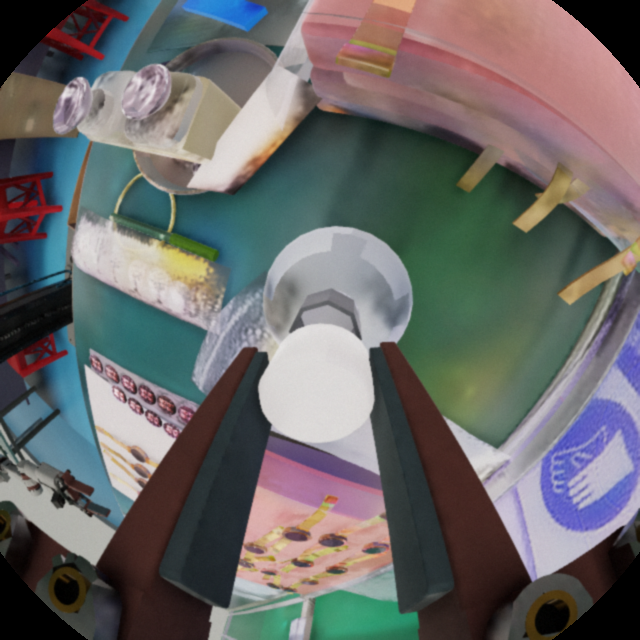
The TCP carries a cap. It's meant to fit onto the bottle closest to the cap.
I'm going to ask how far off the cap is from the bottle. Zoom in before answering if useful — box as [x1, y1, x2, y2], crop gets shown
[220, 260, 380, 420]
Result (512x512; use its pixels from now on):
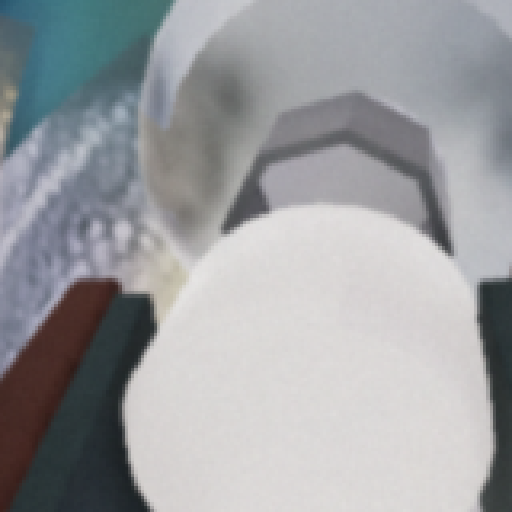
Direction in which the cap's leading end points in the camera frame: [0.04, -0.37, 0.93]
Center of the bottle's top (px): (337, 241)
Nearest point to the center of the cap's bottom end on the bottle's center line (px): (326, 292)
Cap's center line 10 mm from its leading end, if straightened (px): (313, 407)
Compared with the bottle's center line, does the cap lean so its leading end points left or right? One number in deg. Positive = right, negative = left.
-4
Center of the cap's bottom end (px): (326, 345)
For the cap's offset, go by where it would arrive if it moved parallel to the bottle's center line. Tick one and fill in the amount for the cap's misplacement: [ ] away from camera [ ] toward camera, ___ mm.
Away from camera, 5 mm
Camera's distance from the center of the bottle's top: 8.7 cm
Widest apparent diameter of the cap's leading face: 306 px
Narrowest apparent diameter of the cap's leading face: 259 px
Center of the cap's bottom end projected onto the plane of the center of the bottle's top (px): (337, 289)
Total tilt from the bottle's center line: 4°
